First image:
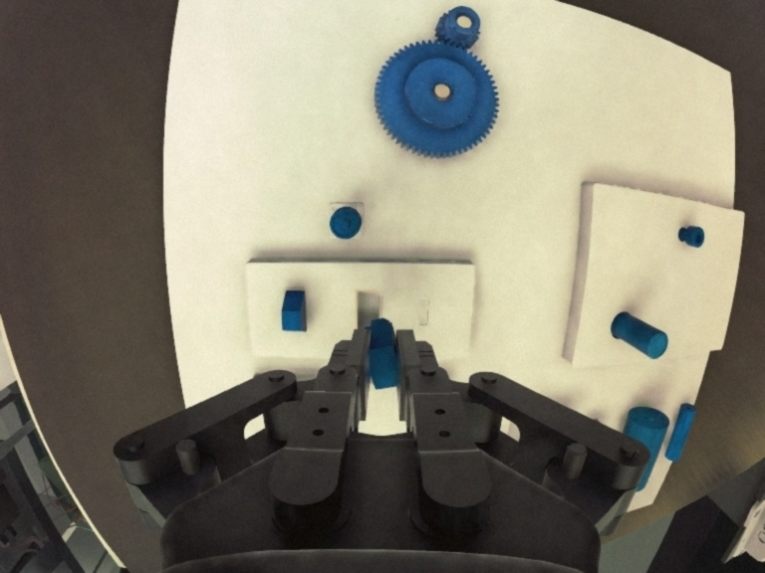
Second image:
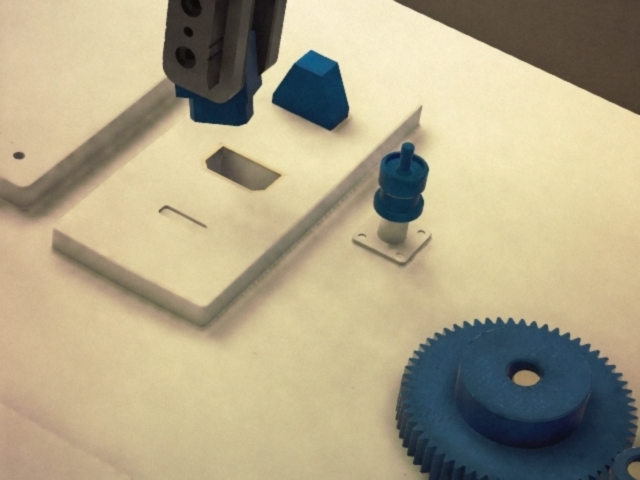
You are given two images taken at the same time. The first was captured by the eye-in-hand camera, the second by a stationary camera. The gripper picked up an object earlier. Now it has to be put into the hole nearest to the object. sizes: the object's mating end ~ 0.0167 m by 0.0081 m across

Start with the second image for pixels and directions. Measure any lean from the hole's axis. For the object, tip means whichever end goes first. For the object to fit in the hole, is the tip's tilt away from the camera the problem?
No

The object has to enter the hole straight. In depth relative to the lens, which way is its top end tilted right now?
Away from the lens

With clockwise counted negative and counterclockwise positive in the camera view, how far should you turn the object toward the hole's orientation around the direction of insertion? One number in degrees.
-14.4°

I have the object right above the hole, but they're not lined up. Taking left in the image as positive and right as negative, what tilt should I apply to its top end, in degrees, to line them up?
-10.1°

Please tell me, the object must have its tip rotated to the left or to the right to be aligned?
To the left.

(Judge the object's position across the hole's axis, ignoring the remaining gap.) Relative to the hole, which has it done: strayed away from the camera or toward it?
toward

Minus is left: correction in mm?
7.4 mm

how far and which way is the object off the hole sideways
7.4 mm left

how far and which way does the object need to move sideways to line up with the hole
7.4 mm right
